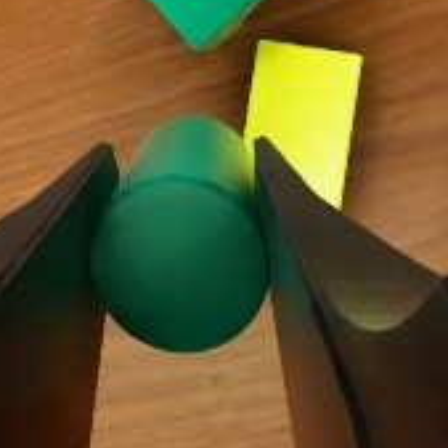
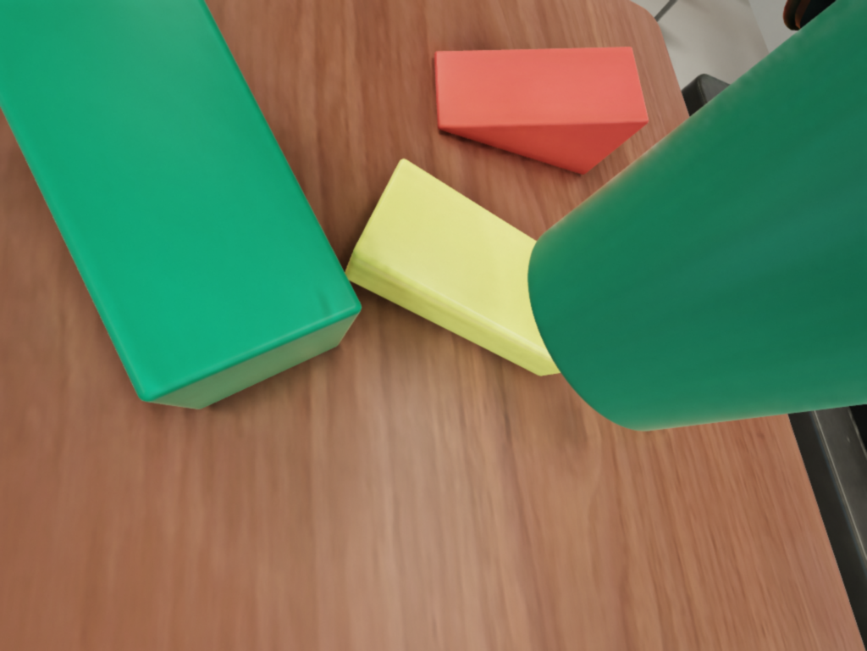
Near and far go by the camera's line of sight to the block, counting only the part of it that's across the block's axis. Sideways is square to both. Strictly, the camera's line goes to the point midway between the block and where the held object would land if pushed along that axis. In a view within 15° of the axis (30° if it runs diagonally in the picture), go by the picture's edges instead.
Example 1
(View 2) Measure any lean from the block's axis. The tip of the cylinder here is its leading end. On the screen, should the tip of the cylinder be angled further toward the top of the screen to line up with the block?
Yes
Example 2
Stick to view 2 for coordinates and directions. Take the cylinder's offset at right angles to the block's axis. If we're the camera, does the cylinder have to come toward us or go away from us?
away from us
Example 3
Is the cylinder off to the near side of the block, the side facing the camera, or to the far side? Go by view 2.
near
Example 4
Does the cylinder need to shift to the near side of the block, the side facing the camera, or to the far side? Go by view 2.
far
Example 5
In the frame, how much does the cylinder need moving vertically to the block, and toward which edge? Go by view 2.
17.6 mm, toward the top edge
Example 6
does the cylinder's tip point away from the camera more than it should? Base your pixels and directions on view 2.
no
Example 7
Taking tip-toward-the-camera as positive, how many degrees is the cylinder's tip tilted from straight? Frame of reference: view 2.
10.5 degrees
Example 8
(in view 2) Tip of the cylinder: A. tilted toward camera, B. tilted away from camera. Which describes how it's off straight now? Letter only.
A
